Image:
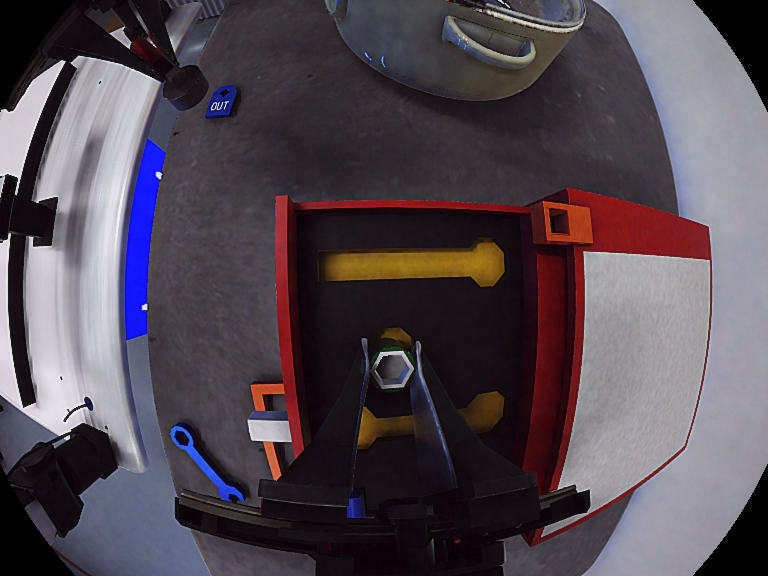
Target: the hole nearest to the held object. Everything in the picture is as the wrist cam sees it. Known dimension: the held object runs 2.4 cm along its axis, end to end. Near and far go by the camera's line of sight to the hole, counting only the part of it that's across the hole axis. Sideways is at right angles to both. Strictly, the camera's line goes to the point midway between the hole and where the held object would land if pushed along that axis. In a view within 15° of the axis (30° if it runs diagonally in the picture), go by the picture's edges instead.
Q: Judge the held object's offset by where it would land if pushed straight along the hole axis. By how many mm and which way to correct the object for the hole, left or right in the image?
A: 5 mm right
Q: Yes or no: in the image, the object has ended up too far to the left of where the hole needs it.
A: Yes
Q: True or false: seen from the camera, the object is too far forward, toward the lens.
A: False
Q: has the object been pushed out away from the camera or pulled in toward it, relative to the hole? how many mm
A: pushed out away from the camera, 2 mm
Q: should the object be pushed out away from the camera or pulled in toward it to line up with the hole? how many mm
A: pulled in toward the camera, 2 mm
